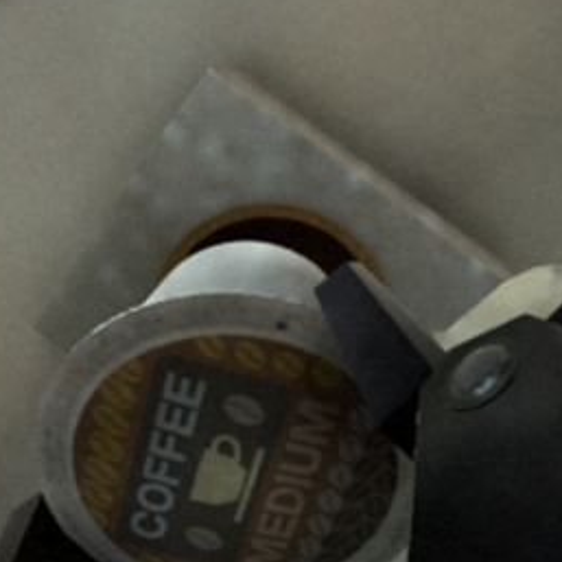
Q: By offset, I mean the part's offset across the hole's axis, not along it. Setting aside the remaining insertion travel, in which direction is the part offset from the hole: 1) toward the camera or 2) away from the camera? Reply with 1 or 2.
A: 1
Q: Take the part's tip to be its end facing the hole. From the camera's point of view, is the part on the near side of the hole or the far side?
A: The near side.
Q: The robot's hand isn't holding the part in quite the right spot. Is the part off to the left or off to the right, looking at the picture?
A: It's off to the left.
